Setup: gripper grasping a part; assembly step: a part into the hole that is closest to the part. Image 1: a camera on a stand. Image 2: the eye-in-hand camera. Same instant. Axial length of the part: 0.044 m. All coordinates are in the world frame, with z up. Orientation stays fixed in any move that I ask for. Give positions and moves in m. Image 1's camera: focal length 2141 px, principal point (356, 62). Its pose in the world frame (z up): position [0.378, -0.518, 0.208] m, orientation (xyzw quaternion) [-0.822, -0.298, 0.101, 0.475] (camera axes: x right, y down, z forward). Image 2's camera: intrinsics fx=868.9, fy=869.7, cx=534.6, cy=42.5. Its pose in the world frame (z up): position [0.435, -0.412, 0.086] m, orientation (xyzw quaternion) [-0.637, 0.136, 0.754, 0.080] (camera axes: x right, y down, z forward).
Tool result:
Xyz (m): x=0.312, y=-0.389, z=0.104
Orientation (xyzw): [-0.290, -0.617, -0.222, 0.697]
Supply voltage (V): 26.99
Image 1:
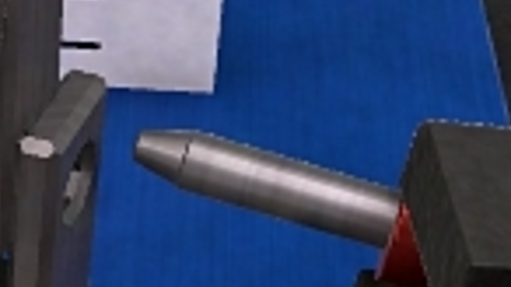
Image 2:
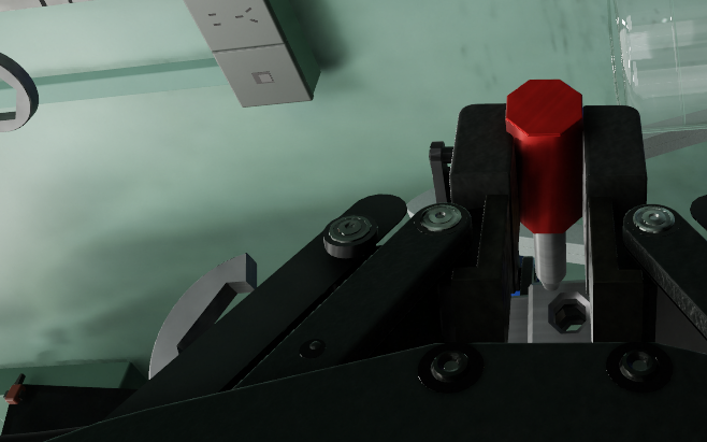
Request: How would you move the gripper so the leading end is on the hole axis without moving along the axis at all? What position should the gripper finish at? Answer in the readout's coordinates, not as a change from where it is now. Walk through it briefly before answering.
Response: Now at x=0.312, y=-0.389, z=0.104
Move by x=0.001, y=-0.003, z=-0.002
x: 0.312 + 0.001 = 0.313
y: -0.389 - 0.003 = -0.392
z: 0.104 - 0.002 = 0.102
=> x=0.313, y=-0.392, z=0.102
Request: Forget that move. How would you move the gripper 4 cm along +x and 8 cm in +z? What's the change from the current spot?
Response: x=0.040, y=0.000, z=0.080
